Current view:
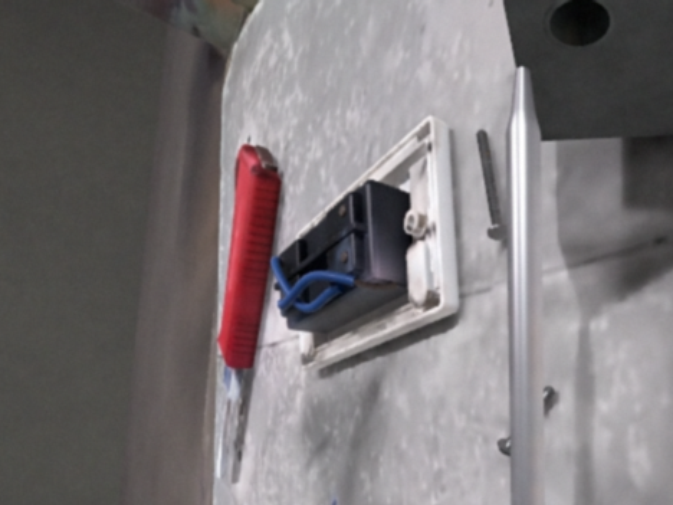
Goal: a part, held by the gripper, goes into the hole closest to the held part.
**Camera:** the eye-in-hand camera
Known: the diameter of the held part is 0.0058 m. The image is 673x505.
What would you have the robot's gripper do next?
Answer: Swing the part's back end 4 degrees to the near side, pivoting on its leading end. Shift the part 9 mm right. Then slide it straight in.
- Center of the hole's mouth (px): (579, 24)
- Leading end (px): (522, 71)
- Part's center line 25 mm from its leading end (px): (524, 227)
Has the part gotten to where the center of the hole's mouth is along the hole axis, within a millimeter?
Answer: No
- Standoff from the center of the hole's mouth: 7 mm
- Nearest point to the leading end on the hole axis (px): (580, 69)
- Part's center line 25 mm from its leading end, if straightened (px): (523, 223)
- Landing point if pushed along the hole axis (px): (522, 26)
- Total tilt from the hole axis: 4 degrees
